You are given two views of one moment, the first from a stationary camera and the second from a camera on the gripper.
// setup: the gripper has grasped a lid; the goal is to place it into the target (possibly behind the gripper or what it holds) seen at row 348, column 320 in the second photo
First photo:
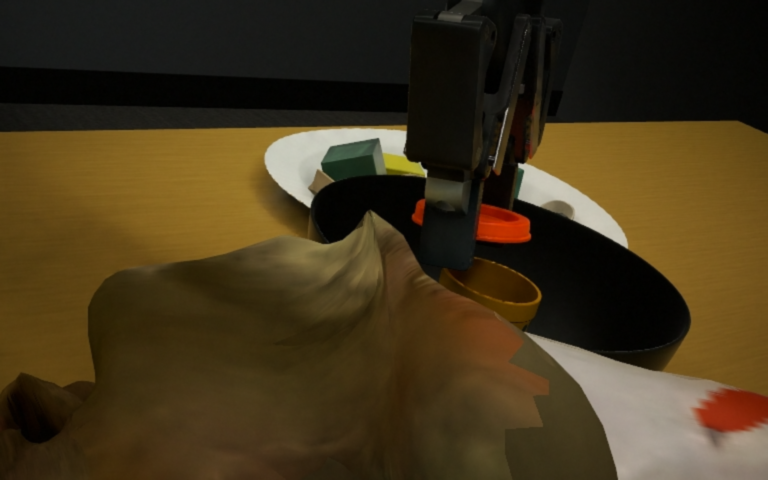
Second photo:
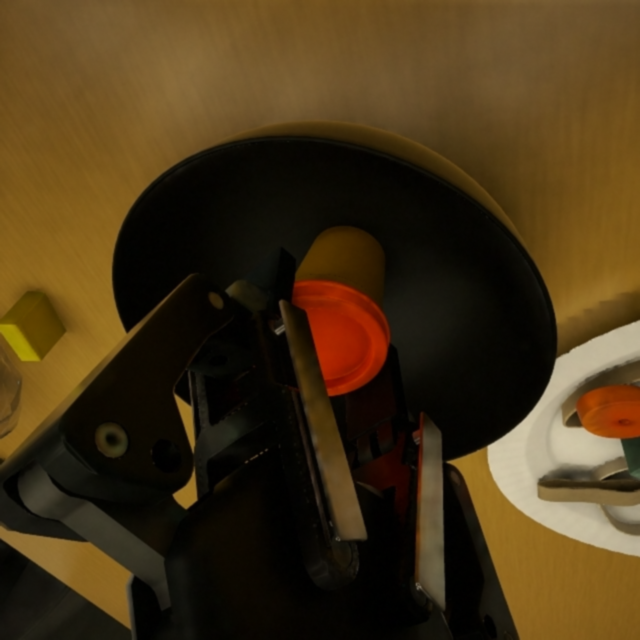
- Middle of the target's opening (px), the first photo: (500, 257)
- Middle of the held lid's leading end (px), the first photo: (471, 229)
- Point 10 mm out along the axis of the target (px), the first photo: (507, 236)
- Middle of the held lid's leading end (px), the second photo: (316, 336)
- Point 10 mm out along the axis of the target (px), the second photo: (315, 366)
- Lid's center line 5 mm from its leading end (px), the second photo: (316, 346)
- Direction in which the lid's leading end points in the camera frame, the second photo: [0.01, -0.69, 0.73]
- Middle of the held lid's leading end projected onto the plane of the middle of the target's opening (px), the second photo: (323, 314)
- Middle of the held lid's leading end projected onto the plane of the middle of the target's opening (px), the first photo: (463, 254)
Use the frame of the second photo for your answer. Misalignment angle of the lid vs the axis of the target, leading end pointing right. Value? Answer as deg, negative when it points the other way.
-11
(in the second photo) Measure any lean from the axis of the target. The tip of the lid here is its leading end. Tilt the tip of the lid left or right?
Right
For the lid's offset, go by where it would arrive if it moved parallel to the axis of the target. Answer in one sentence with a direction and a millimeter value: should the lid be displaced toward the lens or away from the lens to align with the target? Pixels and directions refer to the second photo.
It should be displaced 18.2 mm away from the lens.
